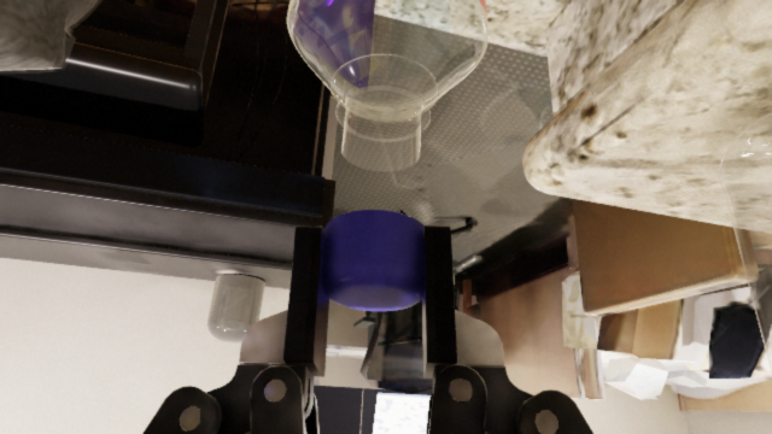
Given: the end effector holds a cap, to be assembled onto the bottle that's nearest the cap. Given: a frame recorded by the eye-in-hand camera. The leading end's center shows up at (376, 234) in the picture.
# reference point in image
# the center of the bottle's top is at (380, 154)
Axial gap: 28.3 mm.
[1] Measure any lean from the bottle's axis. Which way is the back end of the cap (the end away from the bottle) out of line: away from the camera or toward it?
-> Toward it
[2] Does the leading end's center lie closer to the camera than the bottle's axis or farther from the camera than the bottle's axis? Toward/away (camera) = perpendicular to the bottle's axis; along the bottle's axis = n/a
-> closer
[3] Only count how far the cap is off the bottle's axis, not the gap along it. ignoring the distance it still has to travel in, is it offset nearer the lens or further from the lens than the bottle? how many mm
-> nearer the lens, 1.9 mm
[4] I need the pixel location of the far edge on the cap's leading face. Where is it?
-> (375, 255)
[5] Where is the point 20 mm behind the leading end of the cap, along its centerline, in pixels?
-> (373, 298)
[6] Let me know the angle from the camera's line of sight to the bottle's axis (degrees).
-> 61°
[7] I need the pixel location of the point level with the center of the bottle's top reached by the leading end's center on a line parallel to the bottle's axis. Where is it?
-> (381, 151)
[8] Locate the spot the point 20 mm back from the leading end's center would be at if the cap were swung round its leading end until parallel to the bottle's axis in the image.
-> (373, 300)
